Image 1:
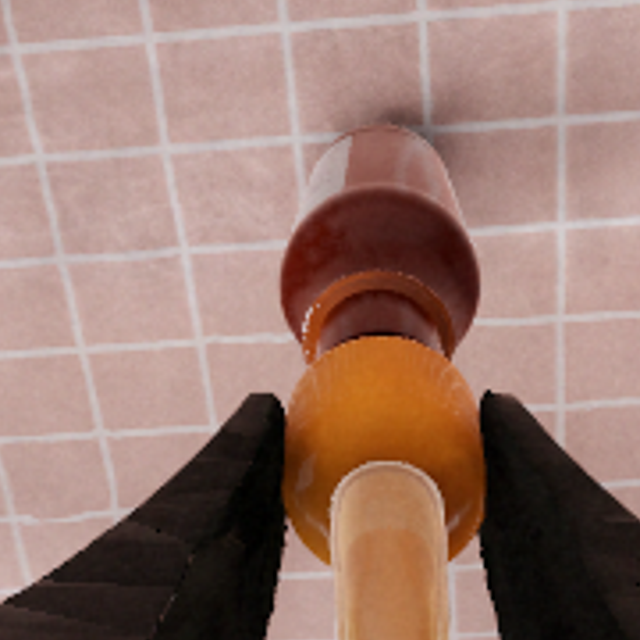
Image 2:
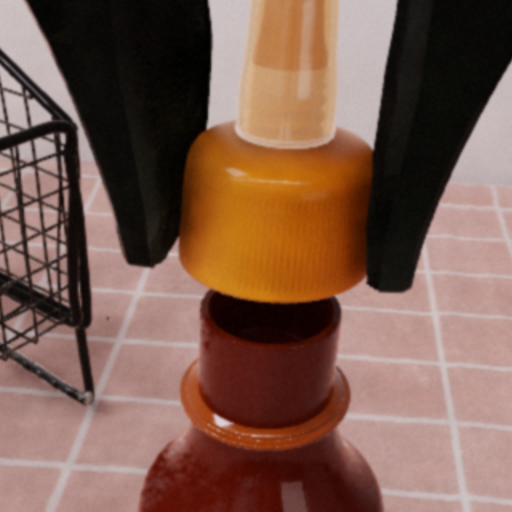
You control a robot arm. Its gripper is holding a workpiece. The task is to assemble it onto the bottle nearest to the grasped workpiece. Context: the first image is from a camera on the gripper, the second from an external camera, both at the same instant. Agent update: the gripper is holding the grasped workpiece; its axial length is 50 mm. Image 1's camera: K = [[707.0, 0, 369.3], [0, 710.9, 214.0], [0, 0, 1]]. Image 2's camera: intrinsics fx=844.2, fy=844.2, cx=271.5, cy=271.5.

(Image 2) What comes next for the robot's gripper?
Tilt the workpiece's rear end 4 degrees towards the camera, pivoting on its leading end. Then guide it straight on.
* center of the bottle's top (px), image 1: x=380, y=391
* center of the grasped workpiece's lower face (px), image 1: x=382, y=423
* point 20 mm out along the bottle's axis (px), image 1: x=380, y=462
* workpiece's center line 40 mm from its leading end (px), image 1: x=385, y=612
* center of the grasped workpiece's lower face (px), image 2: x=274, y=257
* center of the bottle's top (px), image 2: x=271, y=306
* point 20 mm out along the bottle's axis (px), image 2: x=275, y=203
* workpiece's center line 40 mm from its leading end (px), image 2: x=289, y=11
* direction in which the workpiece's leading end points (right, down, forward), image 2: [-0.05, 0.89, 0.46]
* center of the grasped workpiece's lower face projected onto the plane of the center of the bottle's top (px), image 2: x=272, y=306
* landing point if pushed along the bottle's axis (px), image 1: x=381, y=391
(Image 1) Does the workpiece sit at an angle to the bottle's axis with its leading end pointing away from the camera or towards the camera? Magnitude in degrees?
away, 4 degrees
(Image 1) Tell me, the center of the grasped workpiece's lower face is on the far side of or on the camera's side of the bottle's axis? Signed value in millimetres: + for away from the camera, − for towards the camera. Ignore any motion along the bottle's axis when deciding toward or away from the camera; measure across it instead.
-0.1
